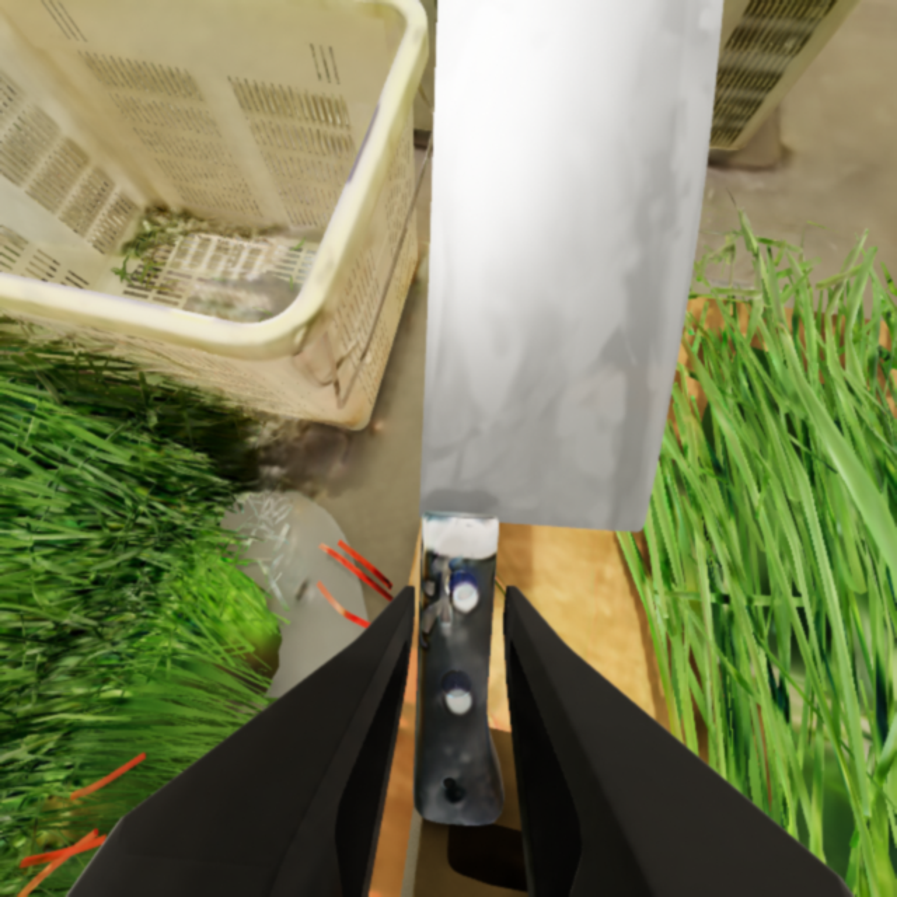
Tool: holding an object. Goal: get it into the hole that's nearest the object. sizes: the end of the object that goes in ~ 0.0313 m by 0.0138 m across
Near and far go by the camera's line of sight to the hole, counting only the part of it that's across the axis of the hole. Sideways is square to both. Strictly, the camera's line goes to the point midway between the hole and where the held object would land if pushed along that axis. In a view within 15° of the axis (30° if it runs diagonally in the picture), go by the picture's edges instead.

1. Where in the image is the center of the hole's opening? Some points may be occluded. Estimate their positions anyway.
[498, 854]
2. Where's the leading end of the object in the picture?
[450, 810]
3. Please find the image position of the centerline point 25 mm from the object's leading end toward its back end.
[460, 745]
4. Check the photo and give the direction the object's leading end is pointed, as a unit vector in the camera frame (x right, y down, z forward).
[-0.14, 0.98, 0.13]
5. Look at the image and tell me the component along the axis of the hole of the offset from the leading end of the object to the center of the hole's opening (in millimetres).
1.4 mm
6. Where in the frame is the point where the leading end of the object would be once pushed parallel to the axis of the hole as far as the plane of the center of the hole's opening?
[449, 814]
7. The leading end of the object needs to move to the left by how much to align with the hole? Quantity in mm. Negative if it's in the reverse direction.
-17.6
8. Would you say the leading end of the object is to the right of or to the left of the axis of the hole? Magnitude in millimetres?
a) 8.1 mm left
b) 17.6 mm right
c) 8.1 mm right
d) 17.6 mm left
d
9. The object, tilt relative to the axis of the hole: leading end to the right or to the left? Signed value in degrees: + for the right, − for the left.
4
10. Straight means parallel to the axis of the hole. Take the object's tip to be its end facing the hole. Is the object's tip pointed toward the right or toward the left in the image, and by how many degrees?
Toward the right, 4°
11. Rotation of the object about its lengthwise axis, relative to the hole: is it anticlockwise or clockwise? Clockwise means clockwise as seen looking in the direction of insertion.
anticlockwise
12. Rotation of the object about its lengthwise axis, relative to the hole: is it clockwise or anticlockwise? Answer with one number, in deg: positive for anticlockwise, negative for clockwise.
2
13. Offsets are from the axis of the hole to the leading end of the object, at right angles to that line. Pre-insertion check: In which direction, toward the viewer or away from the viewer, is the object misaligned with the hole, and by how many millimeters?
Away from the viewer, 2.2 mm
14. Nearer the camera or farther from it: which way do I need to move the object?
Nearer the camera.
